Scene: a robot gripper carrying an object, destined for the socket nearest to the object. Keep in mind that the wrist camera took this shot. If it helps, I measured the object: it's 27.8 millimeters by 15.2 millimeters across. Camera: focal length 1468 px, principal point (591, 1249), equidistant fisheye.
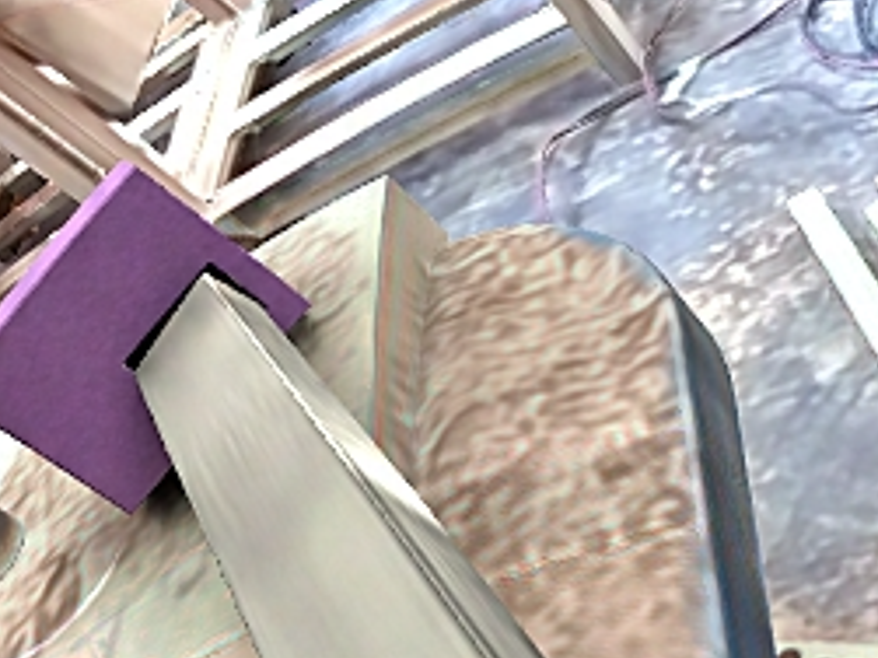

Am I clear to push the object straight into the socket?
Not yet. Tilt the object's rear end 4° up in the image, pivoting on its leading end. Twist it 7° clockwise, as seen from its rear end. Then slide it straight in.
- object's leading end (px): (195, 338)
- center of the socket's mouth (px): (194, 335)
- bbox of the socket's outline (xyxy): [120, 260, 269, 408]
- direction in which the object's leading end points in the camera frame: [-0.37, -0.74, 0.56]
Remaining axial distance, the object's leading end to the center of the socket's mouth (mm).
Hard to tell from nearly end-on: probably 0 to 19 mm. A look from the side would settle it.
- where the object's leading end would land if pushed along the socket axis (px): (193, 336)
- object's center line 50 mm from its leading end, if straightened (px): (239, 381)
